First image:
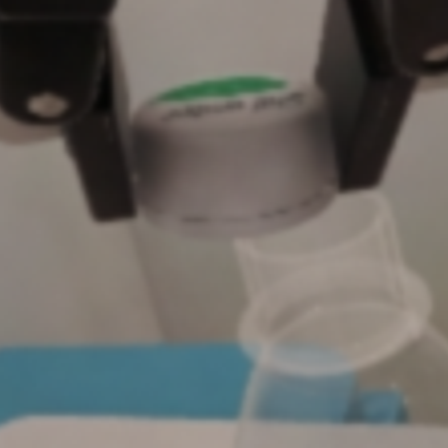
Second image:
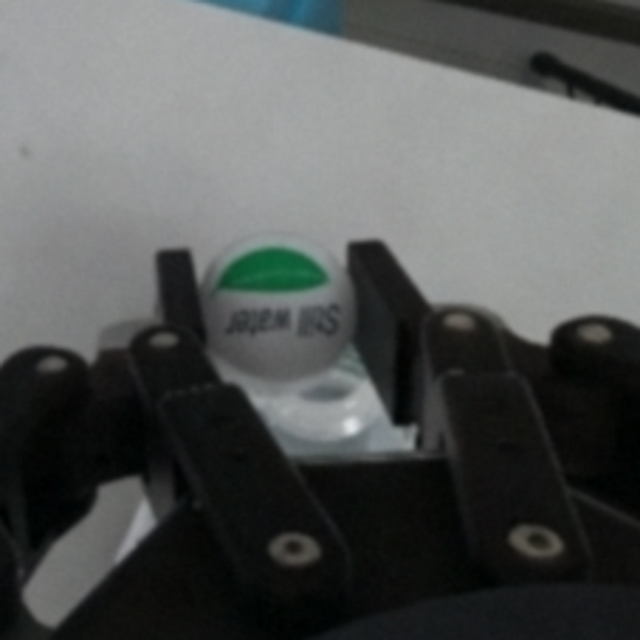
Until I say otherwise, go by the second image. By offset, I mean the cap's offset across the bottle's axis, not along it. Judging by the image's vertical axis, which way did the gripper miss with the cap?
Up
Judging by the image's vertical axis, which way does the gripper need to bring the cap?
Down
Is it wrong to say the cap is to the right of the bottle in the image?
Yes
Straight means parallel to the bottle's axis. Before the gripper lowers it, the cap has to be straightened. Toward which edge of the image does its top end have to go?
Left
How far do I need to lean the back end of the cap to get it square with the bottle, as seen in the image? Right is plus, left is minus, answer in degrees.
-9°
